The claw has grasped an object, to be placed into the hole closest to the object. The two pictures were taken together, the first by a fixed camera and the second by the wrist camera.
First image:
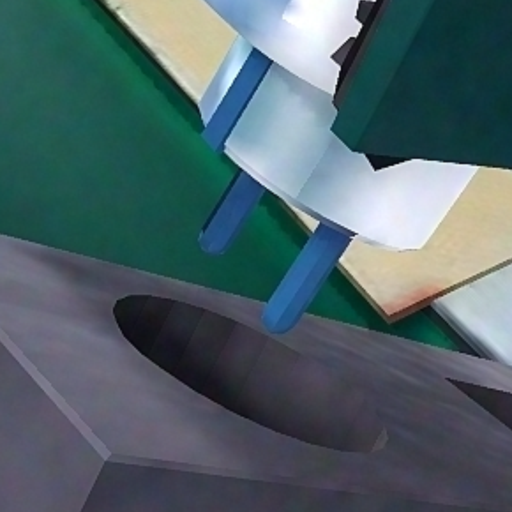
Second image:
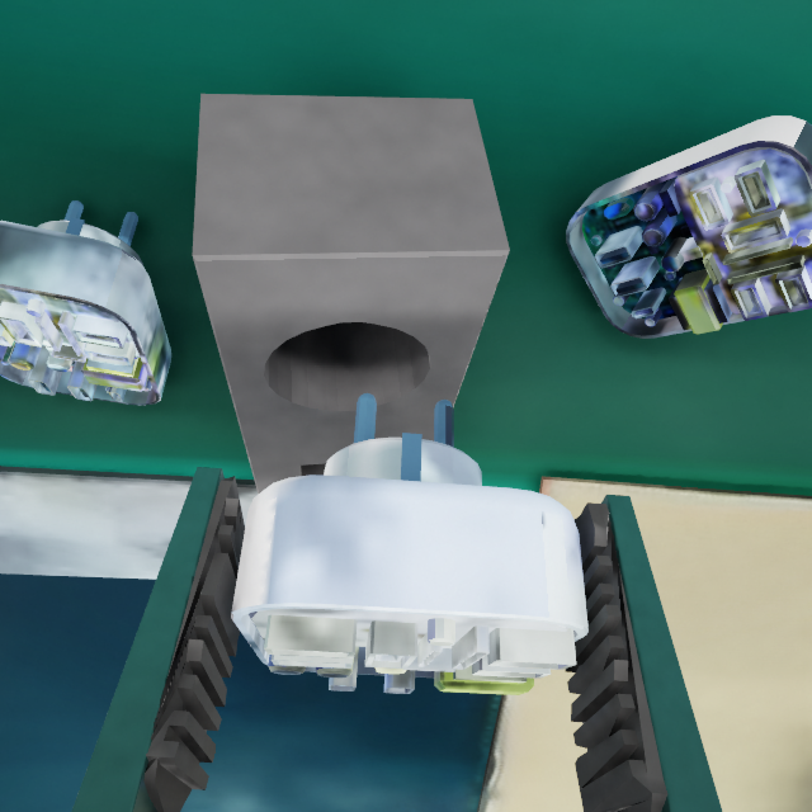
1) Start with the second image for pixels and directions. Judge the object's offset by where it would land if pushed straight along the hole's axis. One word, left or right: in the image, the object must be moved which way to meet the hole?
left
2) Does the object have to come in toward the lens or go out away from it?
in
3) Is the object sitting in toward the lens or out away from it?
out
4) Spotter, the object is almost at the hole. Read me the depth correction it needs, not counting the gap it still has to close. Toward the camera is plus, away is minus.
+5.6 mm
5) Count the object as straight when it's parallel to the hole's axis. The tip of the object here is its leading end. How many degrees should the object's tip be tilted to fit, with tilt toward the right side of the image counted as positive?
-8°
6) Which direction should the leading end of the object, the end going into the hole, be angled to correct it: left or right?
left
